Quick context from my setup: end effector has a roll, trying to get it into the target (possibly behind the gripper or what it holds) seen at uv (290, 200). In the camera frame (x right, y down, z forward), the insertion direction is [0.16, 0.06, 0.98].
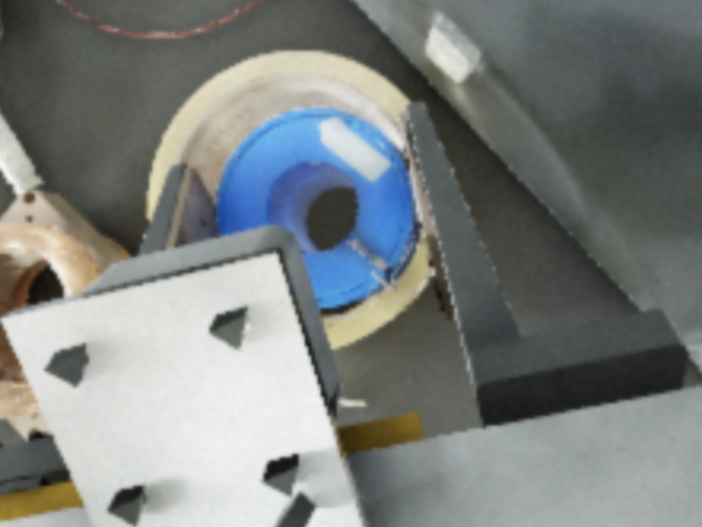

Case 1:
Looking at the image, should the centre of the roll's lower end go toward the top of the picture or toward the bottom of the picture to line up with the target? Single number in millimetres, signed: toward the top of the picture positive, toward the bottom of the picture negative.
+7.4

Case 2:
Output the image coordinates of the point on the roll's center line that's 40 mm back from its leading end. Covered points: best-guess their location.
[316, 208]

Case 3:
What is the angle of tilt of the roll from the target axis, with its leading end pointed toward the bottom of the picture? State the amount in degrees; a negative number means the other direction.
+1

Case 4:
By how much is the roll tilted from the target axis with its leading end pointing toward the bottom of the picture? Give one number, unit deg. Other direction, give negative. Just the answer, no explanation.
+1

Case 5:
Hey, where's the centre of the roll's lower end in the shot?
[341, 222]

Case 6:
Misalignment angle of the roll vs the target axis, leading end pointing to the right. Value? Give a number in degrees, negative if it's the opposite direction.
-1

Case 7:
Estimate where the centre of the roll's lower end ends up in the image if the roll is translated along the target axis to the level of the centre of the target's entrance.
[342, 222]

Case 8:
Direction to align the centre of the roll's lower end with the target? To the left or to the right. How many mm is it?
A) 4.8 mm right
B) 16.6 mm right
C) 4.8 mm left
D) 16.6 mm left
D

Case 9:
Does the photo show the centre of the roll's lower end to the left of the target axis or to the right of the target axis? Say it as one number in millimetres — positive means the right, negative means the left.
+16.6

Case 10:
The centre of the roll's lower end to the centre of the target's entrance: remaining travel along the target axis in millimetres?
Can't tell exactly at this size: probably 0 to 16 mm. A closer look would settle it.

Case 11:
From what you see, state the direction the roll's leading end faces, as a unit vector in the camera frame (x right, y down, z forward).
[0.15, 0.07, 0.99]

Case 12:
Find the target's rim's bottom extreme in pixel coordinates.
[289, 326]

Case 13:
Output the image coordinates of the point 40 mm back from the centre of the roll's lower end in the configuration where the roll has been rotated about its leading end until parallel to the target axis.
[313, 211]

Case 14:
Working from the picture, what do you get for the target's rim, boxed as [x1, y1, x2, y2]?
[173, 77, 415, 325]
